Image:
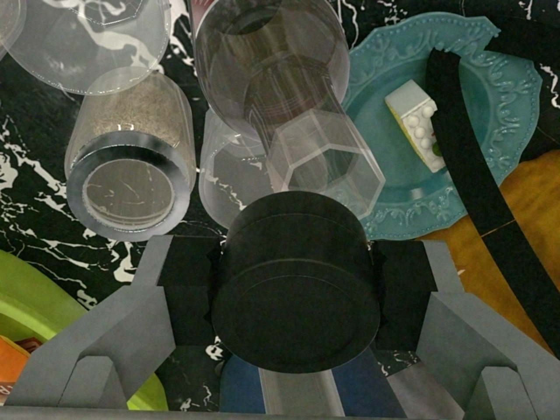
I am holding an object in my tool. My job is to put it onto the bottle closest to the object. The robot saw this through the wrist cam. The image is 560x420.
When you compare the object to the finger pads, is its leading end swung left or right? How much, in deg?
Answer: 0 deg
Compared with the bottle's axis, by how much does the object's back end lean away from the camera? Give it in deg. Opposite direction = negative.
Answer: -6
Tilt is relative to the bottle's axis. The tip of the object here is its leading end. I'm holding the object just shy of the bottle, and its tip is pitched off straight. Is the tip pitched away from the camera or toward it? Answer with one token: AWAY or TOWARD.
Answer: AWAY
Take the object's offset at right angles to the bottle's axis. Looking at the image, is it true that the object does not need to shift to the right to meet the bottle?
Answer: No
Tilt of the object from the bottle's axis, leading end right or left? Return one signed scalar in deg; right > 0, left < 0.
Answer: +11
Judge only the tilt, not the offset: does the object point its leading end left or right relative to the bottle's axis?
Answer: right
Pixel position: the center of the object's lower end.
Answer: (296, 248)
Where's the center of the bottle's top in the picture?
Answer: (332, 191)
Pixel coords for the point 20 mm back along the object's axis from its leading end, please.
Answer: (295, 311)
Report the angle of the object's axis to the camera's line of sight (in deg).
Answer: 40 deg
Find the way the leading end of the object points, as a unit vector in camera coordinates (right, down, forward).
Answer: [0.04, -0.57, 0.82]
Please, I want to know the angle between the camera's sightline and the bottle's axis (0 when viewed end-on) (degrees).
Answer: 39 deg
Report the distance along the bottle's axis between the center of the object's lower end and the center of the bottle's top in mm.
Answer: 17 mm
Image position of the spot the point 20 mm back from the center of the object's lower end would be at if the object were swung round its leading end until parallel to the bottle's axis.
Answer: (316, 312)
